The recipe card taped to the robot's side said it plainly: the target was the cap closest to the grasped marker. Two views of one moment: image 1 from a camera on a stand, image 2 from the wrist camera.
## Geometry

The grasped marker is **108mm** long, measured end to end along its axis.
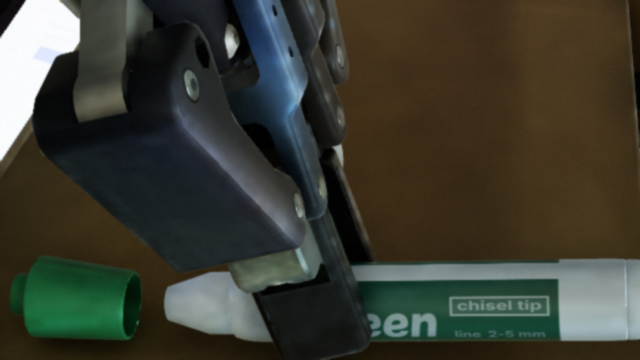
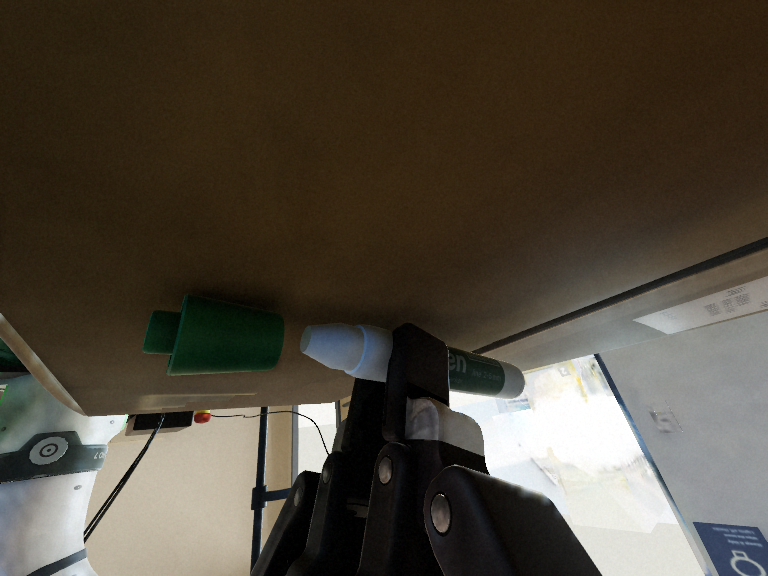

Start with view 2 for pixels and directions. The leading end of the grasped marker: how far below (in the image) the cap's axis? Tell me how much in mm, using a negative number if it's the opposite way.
-1.4

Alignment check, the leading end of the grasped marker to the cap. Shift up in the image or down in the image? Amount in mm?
Down, 1.4 mm

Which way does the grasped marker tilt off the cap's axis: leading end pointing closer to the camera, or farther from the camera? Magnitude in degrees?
Farther, 3°

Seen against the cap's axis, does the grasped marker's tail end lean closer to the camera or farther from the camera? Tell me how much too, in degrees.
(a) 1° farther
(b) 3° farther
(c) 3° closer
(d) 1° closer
c

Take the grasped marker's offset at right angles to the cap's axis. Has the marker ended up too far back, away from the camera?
No

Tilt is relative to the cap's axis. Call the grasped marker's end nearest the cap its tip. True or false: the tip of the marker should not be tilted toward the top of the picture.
True

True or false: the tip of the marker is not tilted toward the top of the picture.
False
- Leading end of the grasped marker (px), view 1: (169, 303)
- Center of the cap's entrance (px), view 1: (131, 305)
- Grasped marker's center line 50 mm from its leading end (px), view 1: (381, 301)
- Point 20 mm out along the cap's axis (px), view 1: (215, 314)
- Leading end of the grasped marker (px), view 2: (305, 338)
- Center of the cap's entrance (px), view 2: (274, 341)
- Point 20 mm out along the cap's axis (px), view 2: (335, 346)
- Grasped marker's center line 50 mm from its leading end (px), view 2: (425, 363)
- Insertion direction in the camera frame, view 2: [-0.78, -0.20, -0.59]
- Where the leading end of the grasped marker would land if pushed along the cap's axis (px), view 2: (277, 336)
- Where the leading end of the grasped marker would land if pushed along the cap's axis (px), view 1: (135, 299)

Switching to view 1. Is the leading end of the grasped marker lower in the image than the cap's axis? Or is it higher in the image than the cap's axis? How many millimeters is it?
Higher, 1.4 mm
